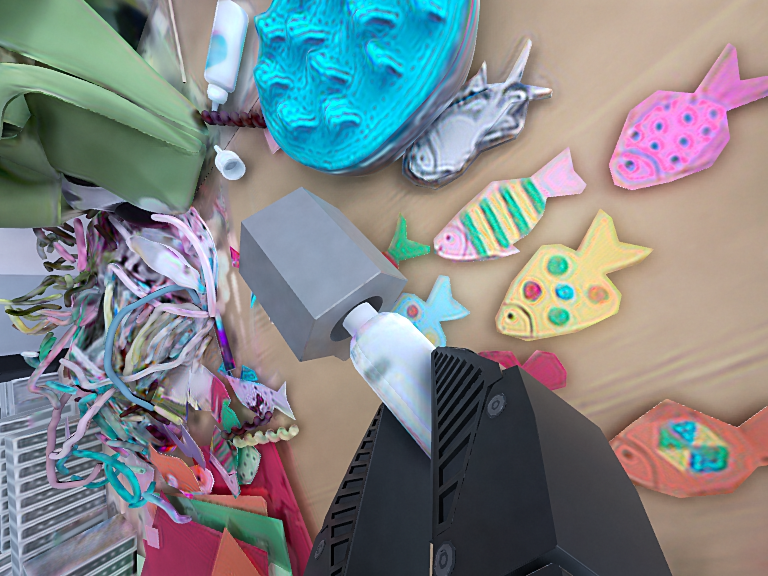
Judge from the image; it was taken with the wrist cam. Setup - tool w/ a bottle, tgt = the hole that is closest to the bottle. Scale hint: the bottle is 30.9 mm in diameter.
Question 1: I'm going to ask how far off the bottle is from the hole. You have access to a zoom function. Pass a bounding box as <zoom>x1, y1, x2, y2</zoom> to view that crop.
<zoom>260, 230, 460, 430</zoom>
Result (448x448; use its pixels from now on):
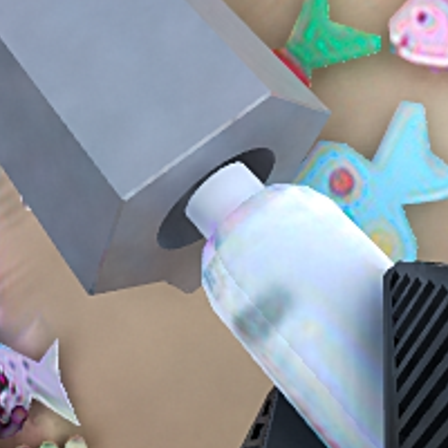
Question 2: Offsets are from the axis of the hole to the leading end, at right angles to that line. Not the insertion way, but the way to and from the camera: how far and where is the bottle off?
10 mm too close to the camera
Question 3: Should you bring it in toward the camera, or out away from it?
Out away from it
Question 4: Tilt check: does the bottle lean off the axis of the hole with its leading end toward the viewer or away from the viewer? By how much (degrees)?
Toward, 1.7°
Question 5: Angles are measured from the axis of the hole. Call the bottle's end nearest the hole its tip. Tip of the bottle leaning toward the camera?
Yes
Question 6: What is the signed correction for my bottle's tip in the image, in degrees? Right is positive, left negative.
2.2°
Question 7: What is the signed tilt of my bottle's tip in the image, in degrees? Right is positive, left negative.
-2.2°
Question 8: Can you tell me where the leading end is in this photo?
[215, 189]
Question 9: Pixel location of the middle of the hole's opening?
[218, 200]
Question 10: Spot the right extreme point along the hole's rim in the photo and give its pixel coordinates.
[274, 153]
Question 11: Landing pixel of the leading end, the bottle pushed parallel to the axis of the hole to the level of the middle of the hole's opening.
[211, 184]
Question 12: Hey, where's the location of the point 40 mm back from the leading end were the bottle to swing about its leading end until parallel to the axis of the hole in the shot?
[346, 347]
